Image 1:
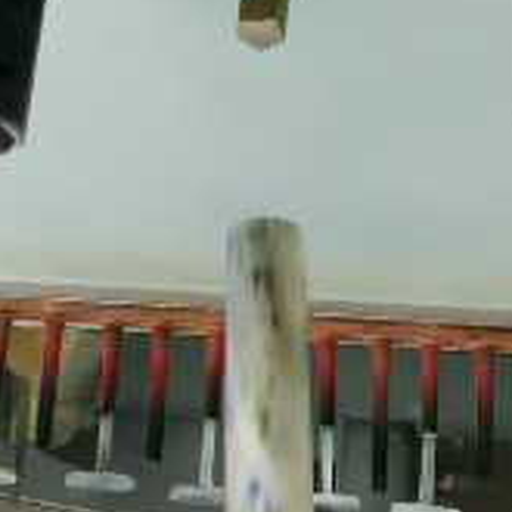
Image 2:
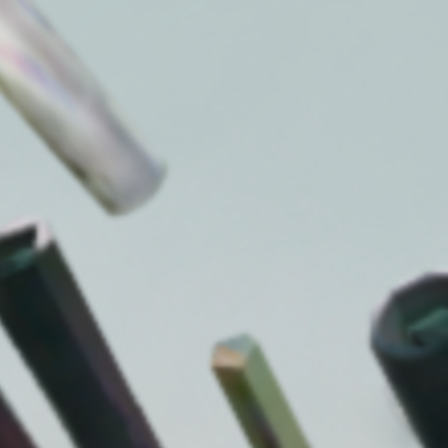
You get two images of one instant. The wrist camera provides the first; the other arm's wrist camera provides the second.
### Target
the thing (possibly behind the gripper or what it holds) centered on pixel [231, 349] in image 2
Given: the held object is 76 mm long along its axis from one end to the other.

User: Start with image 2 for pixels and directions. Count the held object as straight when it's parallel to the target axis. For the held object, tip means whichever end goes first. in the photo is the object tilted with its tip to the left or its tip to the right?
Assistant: right

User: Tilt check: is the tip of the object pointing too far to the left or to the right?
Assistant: right

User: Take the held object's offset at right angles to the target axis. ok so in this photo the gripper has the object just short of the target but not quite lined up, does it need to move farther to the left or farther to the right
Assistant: farther to the right

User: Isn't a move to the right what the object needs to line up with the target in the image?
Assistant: Yes

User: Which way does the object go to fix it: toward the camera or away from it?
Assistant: Toward the camera, 3.1 mm.

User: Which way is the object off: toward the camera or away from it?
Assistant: Away from the camera, 3.1 mm.
